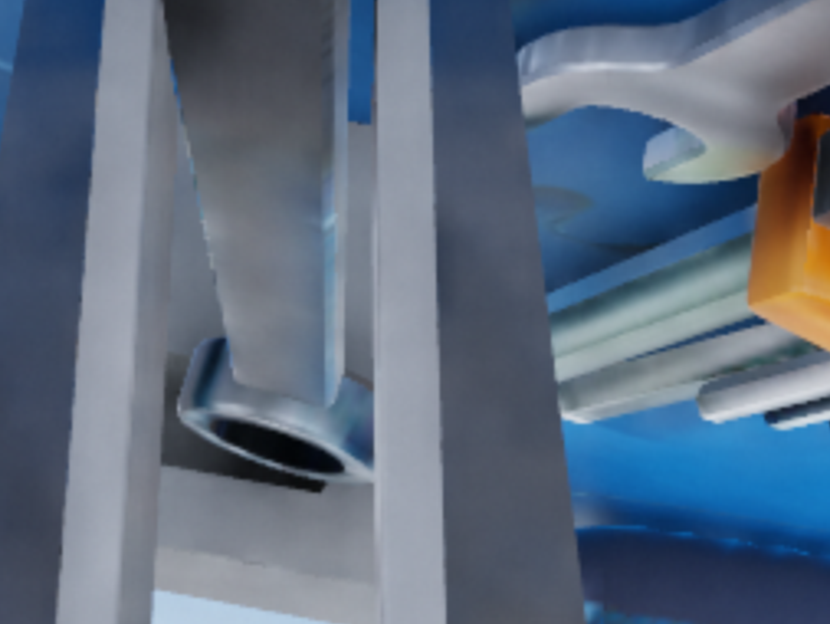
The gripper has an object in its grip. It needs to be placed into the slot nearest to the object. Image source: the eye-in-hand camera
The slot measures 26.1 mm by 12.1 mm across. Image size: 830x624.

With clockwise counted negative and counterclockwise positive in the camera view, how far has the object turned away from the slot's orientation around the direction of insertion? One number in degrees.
-6°

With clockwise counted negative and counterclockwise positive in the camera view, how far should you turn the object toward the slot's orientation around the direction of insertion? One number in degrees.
+6°

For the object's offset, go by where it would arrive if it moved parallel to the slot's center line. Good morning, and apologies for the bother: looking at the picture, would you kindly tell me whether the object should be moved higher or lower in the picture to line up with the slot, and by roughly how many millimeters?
Higher, by 3.4 mm

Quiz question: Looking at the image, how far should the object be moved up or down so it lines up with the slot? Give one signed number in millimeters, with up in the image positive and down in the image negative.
+3.4 mm

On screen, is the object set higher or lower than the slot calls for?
lower

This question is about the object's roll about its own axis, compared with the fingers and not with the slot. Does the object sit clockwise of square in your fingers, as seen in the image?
Yes

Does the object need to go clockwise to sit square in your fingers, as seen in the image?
No

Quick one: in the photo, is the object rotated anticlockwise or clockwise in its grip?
It's rotated clockwise in its grip.

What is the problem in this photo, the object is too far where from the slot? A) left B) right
B
